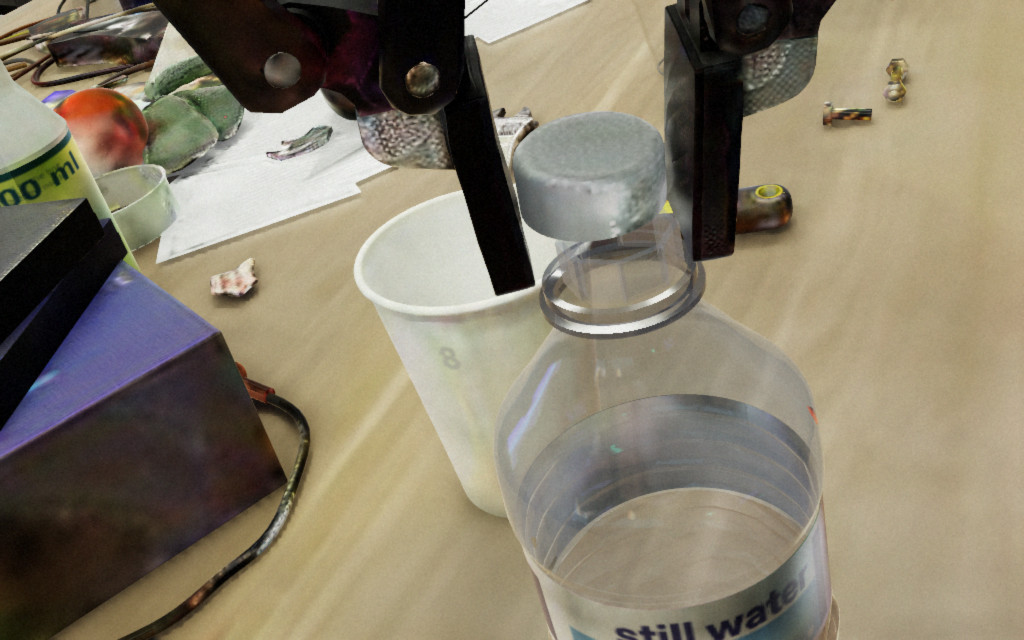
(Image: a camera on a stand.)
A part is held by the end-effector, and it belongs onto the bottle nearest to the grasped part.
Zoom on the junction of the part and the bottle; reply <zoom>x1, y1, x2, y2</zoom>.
<zoom>470, 20, 780, 330</zoom>
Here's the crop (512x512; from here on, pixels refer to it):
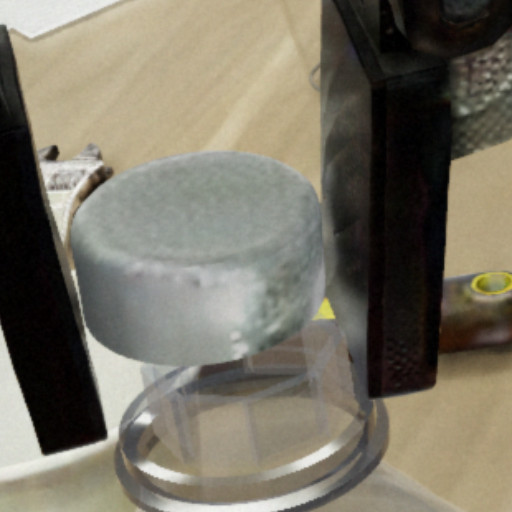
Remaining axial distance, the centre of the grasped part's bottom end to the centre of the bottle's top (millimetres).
4.0 mm
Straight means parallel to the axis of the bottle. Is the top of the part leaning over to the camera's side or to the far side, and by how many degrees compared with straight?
To the camera's side, 4 degrees.
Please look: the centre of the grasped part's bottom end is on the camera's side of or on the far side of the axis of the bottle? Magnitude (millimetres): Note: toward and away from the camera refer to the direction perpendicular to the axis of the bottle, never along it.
5.9 mm to the far side
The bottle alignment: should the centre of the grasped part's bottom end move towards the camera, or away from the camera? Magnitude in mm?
5.9 mm towards
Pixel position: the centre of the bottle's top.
(241, 350)
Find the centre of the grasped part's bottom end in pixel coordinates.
(203, 296)
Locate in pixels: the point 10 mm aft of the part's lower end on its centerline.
(191, 213)
